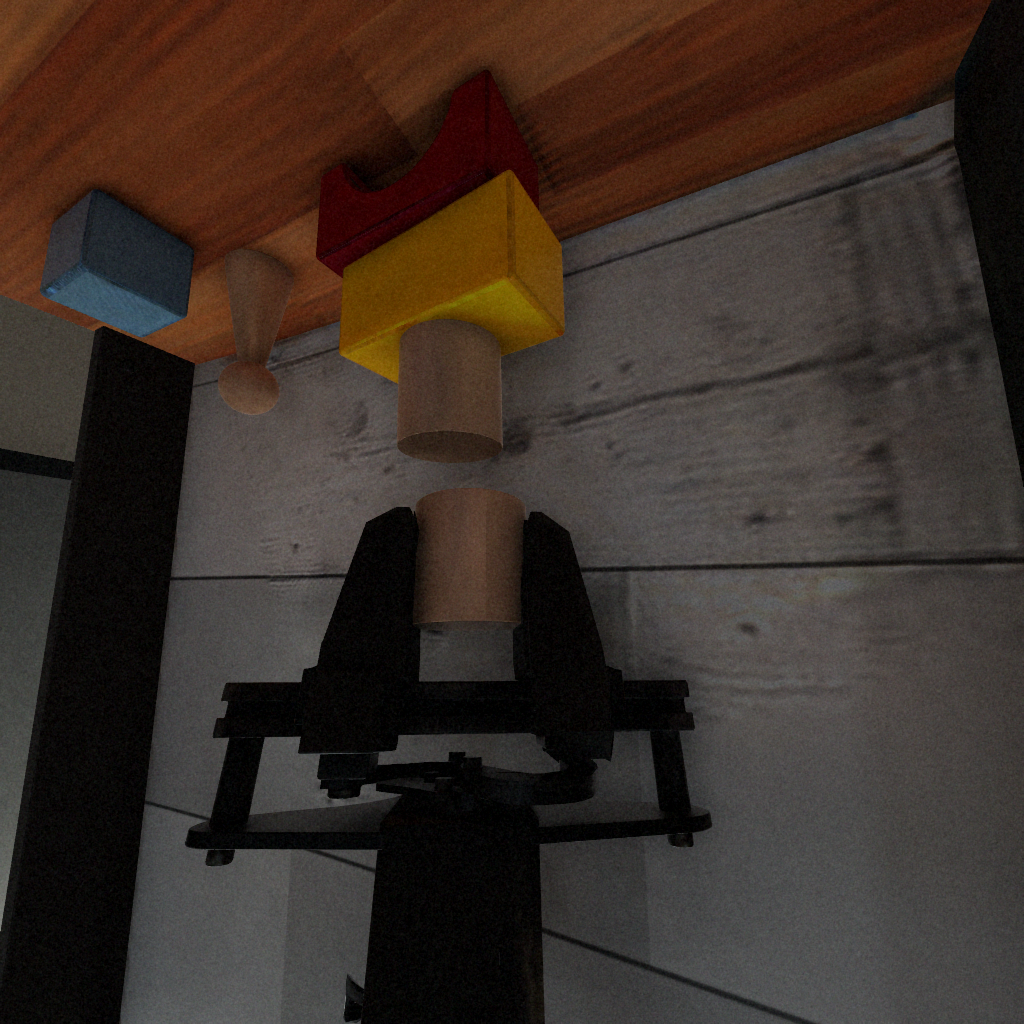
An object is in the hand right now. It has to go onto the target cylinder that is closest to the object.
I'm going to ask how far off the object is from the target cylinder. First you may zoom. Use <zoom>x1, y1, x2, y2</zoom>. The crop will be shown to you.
<zoom>300, 390, 610, 700</zoom>
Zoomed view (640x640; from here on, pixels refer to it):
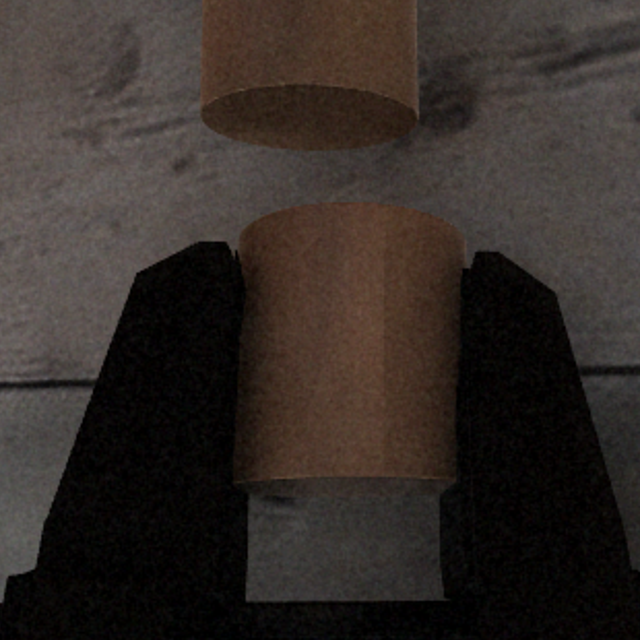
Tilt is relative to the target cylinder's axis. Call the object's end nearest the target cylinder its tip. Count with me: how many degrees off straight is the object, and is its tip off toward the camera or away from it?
10 degrees, away from the camera.
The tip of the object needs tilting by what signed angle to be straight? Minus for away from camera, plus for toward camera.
+10°
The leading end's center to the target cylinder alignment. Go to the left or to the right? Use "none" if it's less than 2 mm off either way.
Left
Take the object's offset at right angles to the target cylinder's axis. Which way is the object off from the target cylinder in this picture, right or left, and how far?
Right, 5.7 mm
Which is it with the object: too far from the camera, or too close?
Too close to the camera, 2.4 mm.
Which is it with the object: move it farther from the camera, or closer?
Move it farther from the camera, 2.4 mm.
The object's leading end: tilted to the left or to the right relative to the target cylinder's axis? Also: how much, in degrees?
Right, 1 degree
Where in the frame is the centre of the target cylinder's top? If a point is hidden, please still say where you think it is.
(310, 122)
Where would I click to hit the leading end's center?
(353, 244)
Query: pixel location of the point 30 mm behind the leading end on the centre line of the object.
(349, 486)
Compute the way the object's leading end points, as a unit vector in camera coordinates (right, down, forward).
[-0.02, -0.94, 0.33]
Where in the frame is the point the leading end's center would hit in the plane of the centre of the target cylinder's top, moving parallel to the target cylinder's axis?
(354, 118)
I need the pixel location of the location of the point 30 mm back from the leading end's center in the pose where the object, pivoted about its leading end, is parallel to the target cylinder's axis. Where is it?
(352, 485)
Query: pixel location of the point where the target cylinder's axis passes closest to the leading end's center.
(309, 246)
